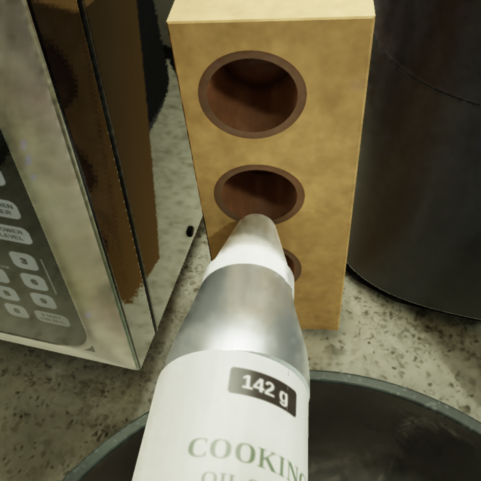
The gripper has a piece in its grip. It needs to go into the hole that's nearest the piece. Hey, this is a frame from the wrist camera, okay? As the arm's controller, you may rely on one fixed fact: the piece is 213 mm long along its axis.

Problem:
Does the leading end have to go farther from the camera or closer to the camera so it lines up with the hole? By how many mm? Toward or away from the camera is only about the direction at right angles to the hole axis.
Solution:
10.4 mm closer
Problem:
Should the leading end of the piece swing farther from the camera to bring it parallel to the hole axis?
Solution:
no
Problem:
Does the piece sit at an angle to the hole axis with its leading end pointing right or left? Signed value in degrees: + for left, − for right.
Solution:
-1
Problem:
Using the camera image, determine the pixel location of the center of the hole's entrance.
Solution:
(258, 196)
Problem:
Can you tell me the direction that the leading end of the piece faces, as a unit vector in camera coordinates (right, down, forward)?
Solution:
[0.10, -0.66, 0.74]
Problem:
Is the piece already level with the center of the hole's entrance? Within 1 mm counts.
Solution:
no
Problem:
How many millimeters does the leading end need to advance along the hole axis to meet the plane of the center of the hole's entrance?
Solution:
9.2 mm
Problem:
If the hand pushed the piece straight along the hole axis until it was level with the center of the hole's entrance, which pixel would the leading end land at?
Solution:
(258, 211)
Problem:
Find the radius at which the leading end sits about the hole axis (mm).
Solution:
10.4
